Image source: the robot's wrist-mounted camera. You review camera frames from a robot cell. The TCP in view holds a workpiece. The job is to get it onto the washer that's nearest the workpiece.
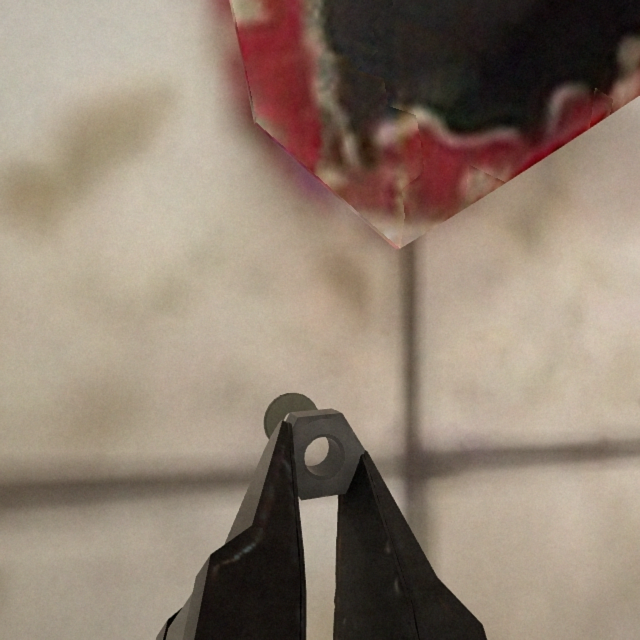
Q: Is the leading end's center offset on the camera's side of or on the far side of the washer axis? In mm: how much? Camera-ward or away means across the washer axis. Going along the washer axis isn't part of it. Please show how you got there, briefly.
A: Leading end at [311, 447], washer at [293, 422]
Gap along the axis ≈ 33.5 mm
Pushed straight on, it lands at [269, 432]
Its miss has a component of 19.9 px towards the camera
Scale that way ≈ 3.52 px/mm
Offset = 19.9 / 3.52 = 5.7 mm
Answer: camera's side, 5.7 mm
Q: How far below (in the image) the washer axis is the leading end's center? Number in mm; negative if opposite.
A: +4.4
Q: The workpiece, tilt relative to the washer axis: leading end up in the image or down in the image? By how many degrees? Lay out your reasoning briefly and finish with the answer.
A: Leading end at [311, 447]
10 mm back along its center line: [327, 459]
If it were straight, that would be at [330, 454]
The difference has a component of 6.1 px down in the image
At about 5.82 px/mm, that's 6.1 / 5.82 = 1.0 mm
Its rear end leans asin(1.0 / 10) = 6° that way, so its leading end points up in the image
Answer: up, 6°
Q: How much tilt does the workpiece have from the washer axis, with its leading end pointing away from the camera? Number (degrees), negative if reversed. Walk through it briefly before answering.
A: Leading end at [311, 447]
10 mm back along its center line: [327, 459]
If it were straight, that would be at [330, 454]
The difference has a component of 1.4 px towards the camera
At about 5.17 px/mm, that's 1.4 / 5.17 = 0.3 mm
Its rear end leans asin(0.3 / 10) = 2° that way, so its leading end points away from the camera
Answer: +2
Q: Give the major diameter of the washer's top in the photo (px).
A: 60 px
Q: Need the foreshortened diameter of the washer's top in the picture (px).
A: 55 px
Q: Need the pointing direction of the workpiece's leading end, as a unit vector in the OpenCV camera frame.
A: [-0.30, 0.05, 0.95]
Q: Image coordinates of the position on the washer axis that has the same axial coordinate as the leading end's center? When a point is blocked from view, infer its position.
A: [341, 433]
